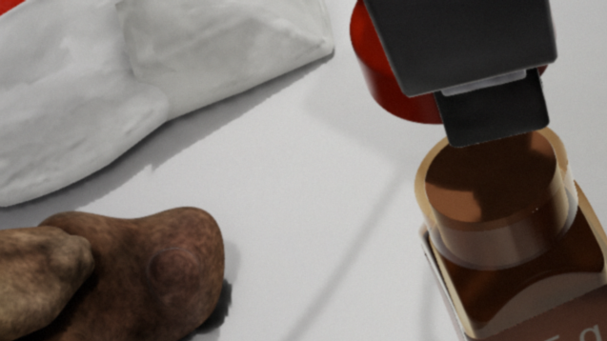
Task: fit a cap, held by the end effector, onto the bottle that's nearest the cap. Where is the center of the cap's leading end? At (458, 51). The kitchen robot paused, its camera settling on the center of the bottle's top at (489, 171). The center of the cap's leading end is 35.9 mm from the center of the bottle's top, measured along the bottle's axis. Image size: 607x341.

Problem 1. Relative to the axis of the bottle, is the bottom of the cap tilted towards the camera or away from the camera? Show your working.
If it were straight, the cap would be seen about 52° from end-on
It's seen about 47° from end-on
Its back end leans 52 - 47 = 5° towards the camera, so its bottom points away from the camera
Answer: away

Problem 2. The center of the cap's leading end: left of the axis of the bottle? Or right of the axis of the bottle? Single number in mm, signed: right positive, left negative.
1.6

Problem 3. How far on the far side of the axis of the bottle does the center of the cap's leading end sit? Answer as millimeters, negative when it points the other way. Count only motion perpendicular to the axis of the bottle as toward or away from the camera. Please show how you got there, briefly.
Bottom at (458, 51), bottle at (489, 171)
Gap along the axis ≈ 35.9 mm
Pushed straight on, it lands at (492, 160)
Its miss has a component of 9.0 px away from the camera
Scale that way ≈ 2.81 px/mm
Offset = 9.0 / 2.81 = 3.2 mm
Answer: 3.2
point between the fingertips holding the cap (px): (485, 52)
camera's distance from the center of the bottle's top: 30.6 cm
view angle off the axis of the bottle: 46 deg
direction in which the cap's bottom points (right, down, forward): [0.31, 0.61, 0.73]
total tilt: 5 deg
